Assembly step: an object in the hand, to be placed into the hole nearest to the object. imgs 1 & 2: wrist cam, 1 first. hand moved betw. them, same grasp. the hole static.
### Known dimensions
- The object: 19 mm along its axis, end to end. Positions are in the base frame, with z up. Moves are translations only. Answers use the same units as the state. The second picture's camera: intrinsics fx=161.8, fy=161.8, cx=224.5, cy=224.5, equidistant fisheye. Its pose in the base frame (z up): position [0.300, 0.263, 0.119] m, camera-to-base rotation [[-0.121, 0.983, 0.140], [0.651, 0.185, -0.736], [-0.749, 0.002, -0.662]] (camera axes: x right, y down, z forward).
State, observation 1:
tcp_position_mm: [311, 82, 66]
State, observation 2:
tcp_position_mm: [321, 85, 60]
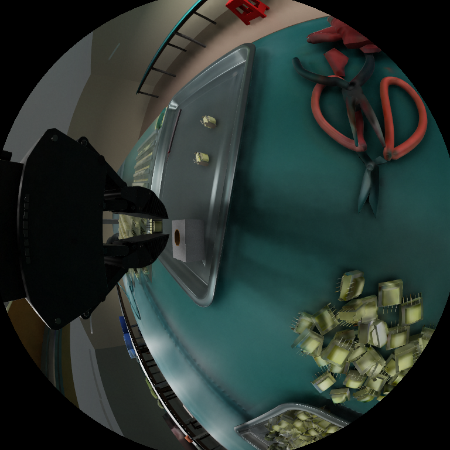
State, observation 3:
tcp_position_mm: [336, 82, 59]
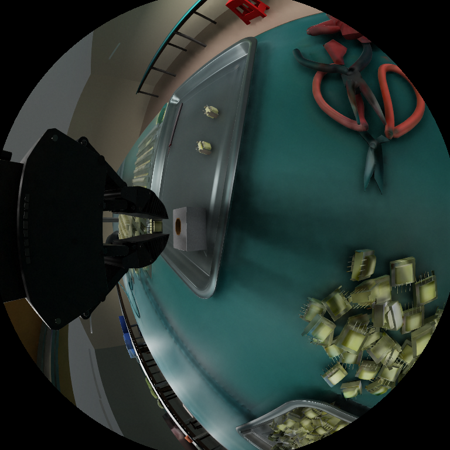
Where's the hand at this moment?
[336, 82, 59]
